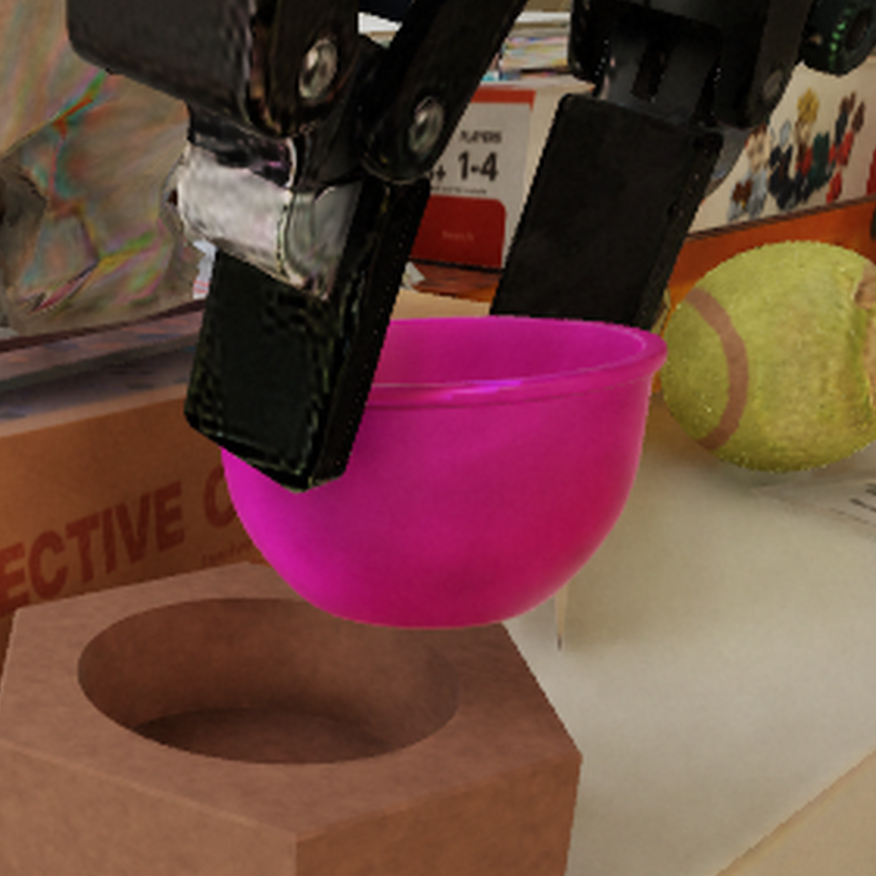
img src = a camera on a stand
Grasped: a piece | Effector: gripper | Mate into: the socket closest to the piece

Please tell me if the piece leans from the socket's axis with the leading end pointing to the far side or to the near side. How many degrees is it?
4° to the near side

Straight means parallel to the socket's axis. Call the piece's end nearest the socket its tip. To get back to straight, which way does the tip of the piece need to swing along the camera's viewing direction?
Away from the camera
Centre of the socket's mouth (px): x=264, y=670
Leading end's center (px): x=421, y=590
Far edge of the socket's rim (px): x=277, y=598
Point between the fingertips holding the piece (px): x=407, y=432
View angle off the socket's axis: 64°
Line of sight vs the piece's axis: 72°

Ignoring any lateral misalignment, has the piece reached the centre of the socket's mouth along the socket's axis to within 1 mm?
No
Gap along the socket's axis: 14 mm
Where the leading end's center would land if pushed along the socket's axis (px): x=413, y=680
